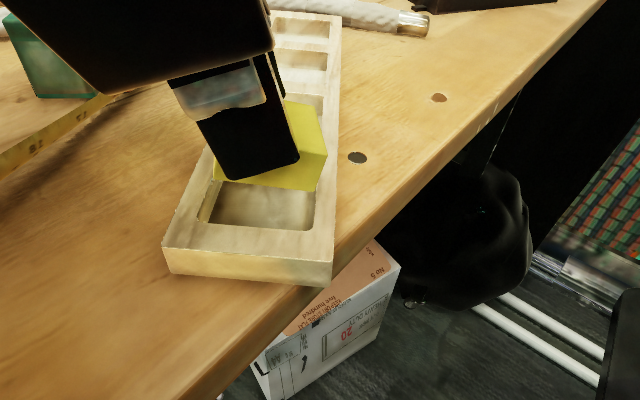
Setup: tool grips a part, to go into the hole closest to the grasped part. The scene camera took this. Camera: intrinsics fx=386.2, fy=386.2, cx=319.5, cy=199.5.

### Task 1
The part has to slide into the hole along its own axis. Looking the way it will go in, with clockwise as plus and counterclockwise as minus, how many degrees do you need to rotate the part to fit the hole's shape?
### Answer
+13°
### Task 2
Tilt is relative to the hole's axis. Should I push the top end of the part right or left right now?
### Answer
Left
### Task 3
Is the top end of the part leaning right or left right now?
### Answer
Right
